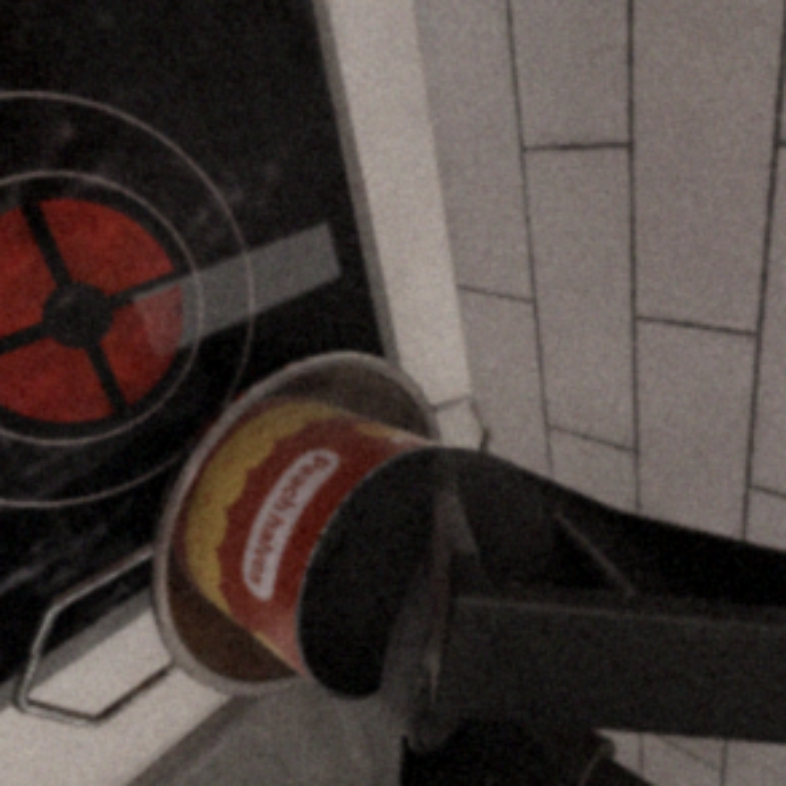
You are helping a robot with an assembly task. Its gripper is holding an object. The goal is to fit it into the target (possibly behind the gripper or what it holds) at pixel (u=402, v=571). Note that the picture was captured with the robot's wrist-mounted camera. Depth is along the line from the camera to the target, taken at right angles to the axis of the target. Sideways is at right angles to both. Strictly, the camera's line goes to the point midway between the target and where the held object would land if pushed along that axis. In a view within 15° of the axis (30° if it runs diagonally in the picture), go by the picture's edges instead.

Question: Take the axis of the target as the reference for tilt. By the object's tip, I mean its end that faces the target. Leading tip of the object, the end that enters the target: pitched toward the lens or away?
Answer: Toward the lens

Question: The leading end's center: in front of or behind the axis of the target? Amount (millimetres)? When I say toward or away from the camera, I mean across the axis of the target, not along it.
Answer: behind, 7.1 mm

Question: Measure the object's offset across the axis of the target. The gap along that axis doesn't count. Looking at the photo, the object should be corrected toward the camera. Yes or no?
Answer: Yes
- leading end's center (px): [447, 599]
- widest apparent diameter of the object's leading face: 264 px
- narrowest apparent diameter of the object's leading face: 75 px
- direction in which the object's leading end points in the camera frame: [-0.87, -0.30, 0.38]
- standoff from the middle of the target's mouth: 10.5 mm
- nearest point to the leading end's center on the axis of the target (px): [434, 588]
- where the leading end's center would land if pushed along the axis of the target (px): [416, 582]
